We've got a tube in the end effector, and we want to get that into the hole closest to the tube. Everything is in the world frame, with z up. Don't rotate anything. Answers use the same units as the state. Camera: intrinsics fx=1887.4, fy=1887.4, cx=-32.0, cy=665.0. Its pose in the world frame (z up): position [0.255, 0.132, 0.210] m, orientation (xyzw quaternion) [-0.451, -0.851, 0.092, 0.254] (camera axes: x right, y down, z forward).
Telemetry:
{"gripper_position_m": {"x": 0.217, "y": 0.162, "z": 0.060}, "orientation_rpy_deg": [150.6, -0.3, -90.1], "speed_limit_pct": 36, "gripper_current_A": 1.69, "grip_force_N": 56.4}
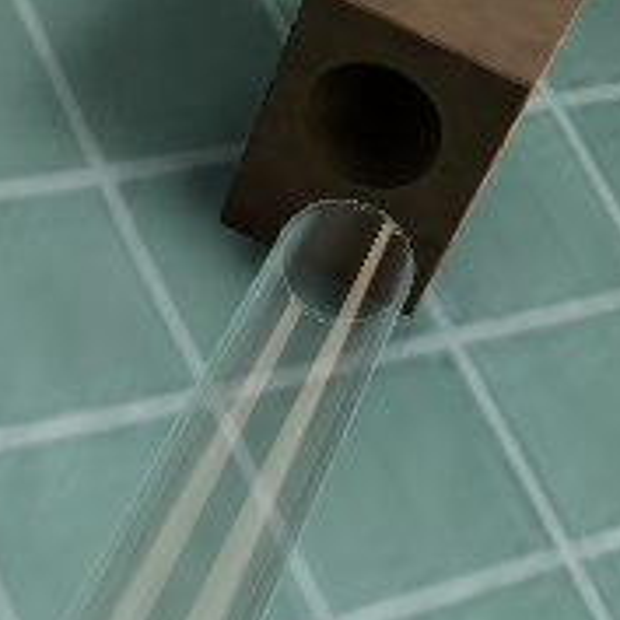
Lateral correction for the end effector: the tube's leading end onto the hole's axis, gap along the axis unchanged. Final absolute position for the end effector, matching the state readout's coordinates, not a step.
{"x": 0.217, "y": 0.154, "z": 0.070}
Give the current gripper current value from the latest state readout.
1.69 A
